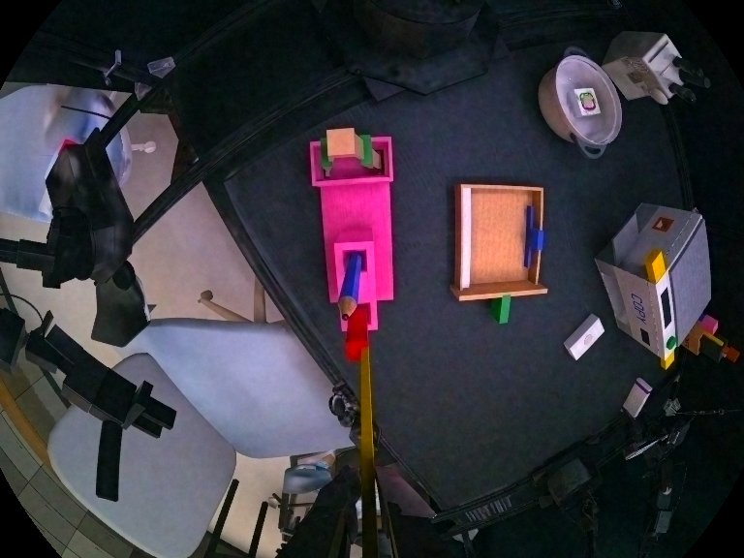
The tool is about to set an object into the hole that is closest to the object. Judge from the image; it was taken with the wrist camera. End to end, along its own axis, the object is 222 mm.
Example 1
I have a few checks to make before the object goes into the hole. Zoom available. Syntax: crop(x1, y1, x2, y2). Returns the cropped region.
crop(310, 270, 410, 370)
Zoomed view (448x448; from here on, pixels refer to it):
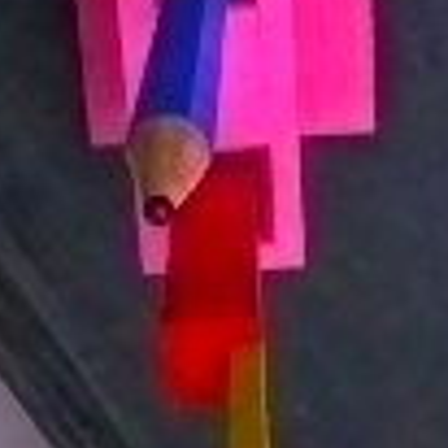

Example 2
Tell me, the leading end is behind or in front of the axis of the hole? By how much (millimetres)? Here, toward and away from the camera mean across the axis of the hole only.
In front, 3 mm

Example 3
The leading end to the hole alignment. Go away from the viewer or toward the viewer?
Away

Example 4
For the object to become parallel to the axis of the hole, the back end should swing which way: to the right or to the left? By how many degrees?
Left, 1 degree

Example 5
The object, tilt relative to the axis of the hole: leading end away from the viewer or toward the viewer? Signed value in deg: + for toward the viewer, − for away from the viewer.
-1
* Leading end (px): (217, 207)
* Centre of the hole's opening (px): (218, 197)
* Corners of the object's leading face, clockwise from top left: (176, 174), (253, 169), (258, 239), (183, 244)
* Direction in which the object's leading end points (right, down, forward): [-0.03, -0.28, 0.96]
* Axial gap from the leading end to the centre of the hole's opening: 12 mm
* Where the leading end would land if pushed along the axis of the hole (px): (219, 183)
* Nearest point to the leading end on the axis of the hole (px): (216, 222)
